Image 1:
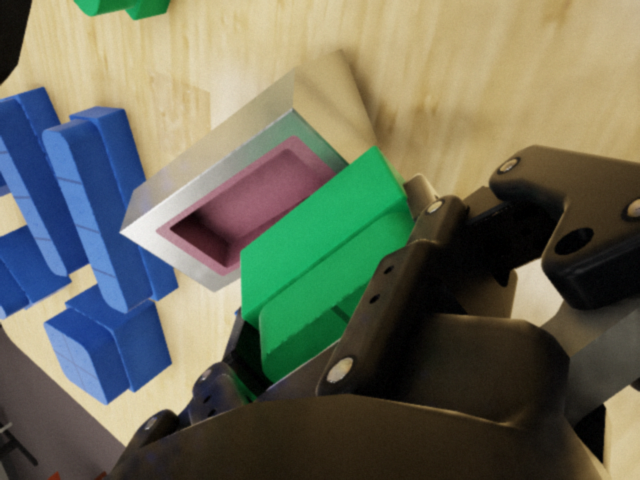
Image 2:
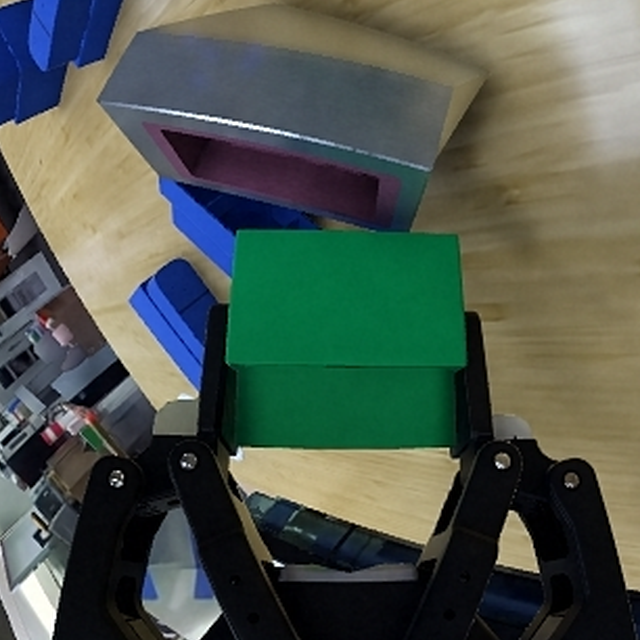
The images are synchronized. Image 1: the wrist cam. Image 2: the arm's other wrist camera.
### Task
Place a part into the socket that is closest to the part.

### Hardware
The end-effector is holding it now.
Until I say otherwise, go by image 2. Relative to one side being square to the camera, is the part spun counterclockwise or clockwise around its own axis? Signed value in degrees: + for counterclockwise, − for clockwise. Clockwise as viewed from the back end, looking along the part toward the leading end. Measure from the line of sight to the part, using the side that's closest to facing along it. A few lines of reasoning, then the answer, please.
Across its leading end, its midline runs from (244, 251) to (447, 255)
Square to the camera, that would run from (245, 252) to (447, 254)
So it's rolled about 2° clockwise
Answer: -2
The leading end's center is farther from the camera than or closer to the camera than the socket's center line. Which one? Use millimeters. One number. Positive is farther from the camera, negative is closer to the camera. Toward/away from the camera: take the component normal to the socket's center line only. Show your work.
Image 2: leading end at (346, 252), socket at (271, 175)
Image 1: leading end at (331, 228), socket at (253, 214)
Let g be the gap along the axis, d the offset away from image 2's camera, and s the offset to the right in image 2
s ≈ 28.9 mm
In image 2 it looks 14.0 mm out along the axis: 0.93 g + 0.37 d - 0.04 s = 14.0
In image 1 it looks 28.5 mm across the axis (right is positive): 0.61 d + 0.79 s = 28.5
Solving: g = 12.6 mm, d = 9.3 mm
Answer: 9.3
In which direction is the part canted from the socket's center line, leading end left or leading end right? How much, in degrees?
Left, 14 degrees
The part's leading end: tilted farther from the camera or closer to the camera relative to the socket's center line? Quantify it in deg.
Farther, 10 degrees
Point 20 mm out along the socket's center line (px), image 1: (249, 253)
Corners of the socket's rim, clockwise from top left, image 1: (168, 228), (287, 147), (344, 199), (226, 268)
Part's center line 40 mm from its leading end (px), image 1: (351, 293)
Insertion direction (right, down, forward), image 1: [0.00, -0.73, 0.68]
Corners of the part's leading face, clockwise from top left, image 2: (235, 228), (459, 234), (436, 273), (252, 270)
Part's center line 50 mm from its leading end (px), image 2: (345, 418)
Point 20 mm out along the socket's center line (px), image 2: (247, 237)
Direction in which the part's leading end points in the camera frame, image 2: [-0.01, -0.96, 0.27]
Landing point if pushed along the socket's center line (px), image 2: (358, 215)
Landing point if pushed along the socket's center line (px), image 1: (330, 204)
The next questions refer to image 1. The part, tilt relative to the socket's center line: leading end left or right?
Left
